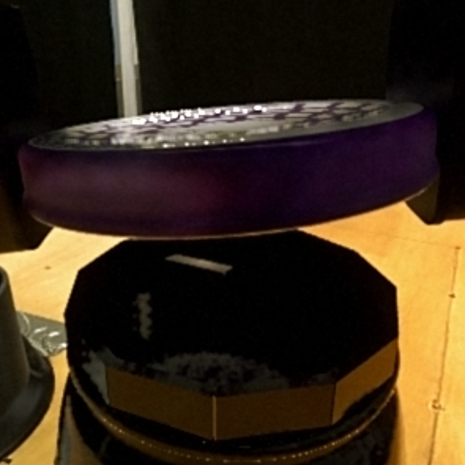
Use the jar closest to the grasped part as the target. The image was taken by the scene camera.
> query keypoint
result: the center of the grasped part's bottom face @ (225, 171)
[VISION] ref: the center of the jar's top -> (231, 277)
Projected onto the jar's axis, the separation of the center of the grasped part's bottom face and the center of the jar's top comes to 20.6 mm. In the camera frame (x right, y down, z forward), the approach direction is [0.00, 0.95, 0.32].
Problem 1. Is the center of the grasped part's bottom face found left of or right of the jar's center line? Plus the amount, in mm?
1.3 mm left

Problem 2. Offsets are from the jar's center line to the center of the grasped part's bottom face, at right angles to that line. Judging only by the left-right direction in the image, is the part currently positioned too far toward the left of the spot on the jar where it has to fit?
Yes

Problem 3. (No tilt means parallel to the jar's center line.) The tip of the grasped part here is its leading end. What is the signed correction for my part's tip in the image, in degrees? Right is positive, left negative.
-5°

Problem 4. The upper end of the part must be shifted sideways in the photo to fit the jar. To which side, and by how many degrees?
Right, 5°

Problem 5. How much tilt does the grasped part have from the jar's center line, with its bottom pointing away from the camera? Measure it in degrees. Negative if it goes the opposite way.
-2

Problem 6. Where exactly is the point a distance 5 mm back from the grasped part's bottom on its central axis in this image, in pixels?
(223, 142)

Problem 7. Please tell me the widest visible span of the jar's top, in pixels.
334

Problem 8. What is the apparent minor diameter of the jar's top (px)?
174

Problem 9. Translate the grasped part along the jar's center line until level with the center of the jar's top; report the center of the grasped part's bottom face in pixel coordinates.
(224, 274)

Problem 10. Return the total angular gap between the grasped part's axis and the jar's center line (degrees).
5
